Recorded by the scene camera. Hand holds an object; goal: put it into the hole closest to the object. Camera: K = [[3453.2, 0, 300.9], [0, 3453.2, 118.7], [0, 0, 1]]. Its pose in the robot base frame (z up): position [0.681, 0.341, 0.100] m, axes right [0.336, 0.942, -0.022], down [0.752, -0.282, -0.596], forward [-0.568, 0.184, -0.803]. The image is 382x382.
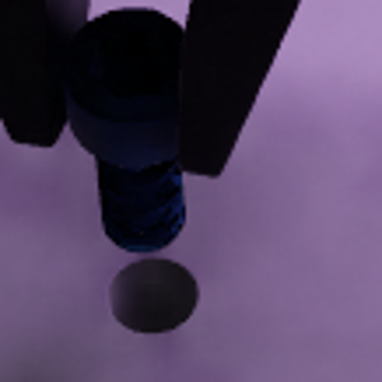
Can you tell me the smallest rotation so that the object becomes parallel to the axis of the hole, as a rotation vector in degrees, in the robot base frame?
[0, -6, 0]
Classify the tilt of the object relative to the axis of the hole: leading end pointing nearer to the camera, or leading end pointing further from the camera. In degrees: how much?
5° further
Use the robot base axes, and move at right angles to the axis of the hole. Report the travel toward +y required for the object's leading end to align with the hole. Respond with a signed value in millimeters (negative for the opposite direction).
+0.1
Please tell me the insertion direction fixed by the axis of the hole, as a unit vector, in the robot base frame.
[0.00, 0.00, -1.00]
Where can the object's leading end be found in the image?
[144, 219]
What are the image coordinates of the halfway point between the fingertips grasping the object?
[140, 135]
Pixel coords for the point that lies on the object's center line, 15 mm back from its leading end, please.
[138, 141]
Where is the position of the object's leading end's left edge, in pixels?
[101, 223]
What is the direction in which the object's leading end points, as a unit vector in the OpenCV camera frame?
[0.00, 0.52, 0.86]
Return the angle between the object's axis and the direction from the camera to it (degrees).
30
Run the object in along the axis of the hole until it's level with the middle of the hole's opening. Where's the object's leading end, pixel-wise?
[151, 294]
